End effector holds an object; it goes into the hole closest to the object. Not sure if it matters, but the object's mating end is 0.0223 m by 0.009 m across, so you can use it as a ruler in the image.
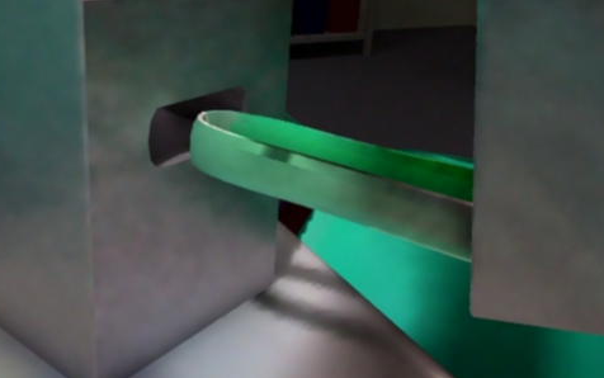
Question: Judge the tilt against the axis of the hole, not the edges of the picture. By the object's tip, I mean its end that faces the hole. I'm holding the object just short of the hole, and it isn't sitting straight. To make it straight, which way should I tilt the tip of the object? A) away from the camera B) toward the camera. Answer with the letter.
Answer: A

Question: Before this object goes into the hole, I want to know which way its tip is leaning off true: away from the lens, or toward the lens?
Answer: Toward the lens

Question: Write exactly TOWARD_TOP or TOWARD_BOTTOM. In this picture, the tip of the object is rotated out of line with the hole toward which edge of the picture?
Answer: TOWARD_BOTTOM

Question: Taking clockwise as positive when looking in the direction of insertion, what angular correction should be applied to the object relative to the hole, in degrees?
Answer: -8°

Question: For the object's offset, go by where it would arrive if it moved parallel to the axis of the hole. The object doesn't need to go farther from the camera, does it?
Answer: Yes, it does.

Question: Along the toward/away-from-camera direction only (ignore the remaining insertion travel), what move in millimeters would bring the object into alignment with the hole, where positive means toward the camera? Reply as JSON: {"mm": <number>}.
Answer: {"mm": -3.1}

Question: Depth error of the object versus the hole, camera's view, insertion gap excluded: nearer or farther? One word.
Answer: nearer

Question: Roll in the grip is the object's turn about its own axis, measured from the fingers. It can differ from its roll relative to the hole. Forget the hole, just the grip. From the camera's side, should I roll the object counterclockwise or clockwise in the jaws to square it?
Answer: counterclockwise

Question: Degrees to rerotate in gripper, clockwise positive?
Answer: -7°

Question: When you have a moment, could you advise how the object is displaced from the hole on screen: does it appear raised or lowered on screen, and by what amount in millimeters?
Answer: Lowered, 1.7 mm

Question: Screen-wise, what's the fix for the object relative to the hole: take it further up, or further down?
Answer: Take it further up on the screen.

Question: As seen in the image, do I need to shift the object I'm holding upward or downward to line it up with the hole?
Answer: upward
